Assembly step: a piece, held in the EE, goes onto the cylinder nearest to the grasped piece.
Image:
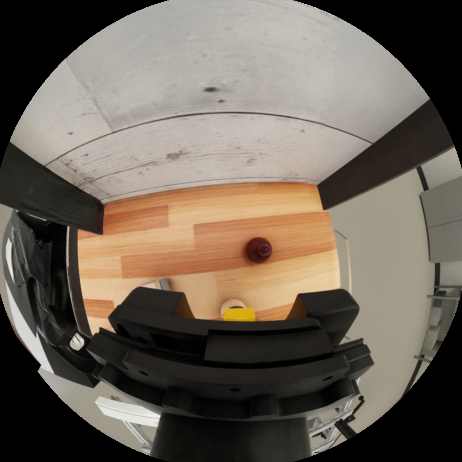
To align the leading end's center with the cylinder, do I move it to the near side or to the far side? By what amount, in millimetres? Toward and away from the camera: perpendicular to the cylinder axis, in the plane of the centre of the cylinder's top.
0.9 mm to the near side
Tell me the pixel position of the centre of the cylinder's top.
(236, 318)
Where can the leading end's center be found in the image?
(239, 321)
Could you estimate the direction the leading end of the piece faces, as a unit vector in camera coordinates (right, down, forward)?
[0.05, 0.15, 0.99]
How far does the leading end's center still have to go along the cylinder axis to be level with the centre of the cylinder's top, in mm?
Unclear from this far: roughly 0 to 16 mm. A closer look would help.
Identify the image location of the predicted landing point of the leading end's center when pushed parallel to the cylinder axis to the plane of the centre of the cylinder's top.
(238, 318)
